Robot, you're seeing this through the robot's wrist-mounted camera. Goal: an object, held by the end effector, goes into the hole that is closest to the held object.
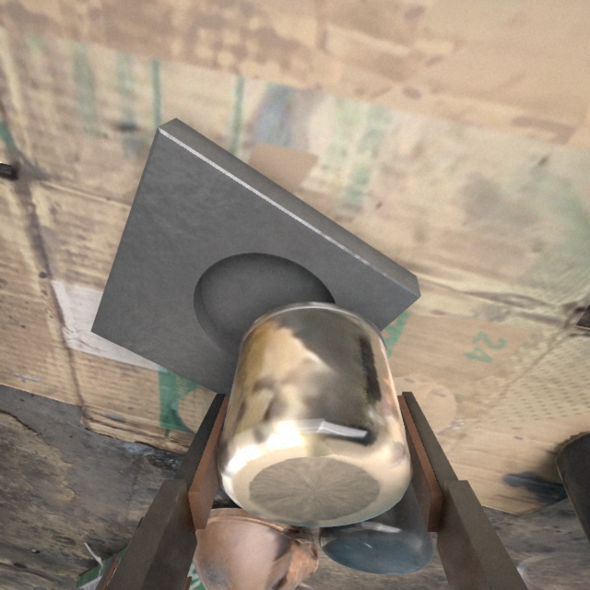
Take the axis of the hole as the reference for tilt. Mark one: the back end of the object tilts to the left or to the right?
right

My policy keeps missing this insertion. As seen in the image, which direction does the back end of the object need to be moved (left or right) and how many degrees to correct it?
Left, 6.3 degrees

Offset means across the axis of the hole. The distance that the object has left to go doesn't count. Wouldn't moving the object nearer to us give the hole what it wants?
Yes

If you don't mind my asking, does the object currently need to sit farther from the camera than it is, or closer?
closer

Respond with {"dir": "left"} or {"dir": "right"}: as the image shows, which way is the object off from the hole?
{"dir": "right"}

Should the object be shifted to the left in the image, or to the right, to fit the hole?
It should be shifted to the left.

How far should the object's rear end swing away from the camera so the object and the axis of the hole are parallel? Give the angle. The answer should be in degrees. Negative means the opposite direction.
+2.0

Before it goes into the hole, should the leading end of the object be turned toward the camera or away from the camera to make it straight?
toward
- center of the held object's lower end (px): x=312, y=357
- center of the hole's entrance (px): x=264, y=317
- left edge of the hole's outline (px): x=193, y=300
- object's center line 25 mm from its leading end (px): x=312, y=402
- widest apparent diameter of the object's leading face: 145 px
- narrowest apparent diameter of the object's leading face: 103 px
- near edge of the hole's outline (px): x=275, y=255
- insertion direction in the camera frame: [0.15, -0.59, 0.79]
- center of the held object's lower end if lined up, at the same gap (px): x=257, y=339
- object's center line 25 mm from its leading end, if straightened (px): x=305, y=402
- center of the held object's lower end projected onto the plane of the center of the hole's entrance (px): x=315, y=333
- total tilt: 6.6°
